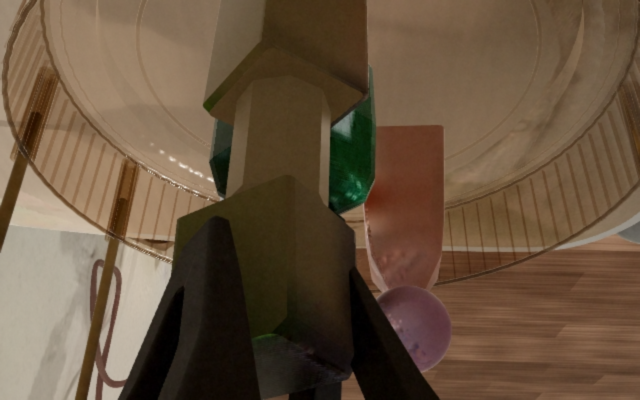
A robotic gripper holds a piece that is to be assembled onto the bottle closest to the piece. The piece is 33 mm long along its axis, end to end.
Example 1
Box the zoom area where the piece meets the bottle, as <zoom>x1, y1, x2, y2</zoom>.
<zoom>110, 130, 380, 400</zoom>
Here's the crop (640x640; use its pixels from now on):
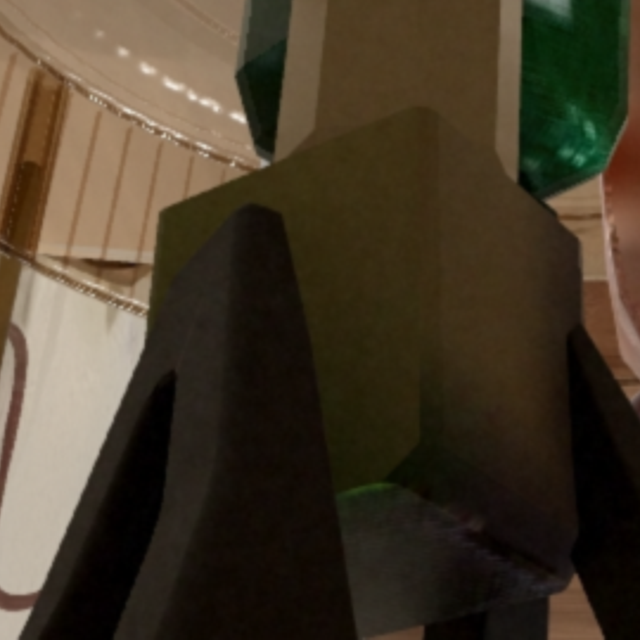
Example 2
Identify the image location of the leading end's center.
(373, 231)
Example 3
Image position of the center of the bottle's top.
(395, 184)
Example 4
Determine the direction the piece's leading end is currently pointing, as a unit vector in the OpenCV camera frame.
[-0.01, -0.81, 0.58]
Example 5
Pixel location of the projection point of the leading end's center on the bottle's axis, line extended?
(392, 232)
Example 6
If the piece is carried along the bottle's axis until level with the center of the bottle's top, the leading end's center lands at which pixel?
(376, 183)
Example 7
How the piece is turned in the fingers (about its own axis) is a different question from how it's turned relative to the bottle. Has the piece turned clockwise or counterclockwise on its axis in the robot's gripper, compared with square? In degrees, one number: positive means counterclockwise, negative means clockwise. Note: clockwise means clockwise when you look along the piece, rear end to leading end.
-22.8
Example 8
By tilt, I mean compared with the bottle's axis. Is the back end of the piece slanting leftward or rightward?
It slants rightward.
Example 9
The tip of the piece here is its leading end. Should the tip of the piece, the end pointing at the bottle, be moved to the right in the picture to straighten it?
Yes
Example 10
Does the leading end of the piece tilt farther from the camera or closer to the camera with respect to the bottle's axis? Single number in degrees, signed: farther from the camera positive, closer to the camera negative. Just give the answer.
4.2
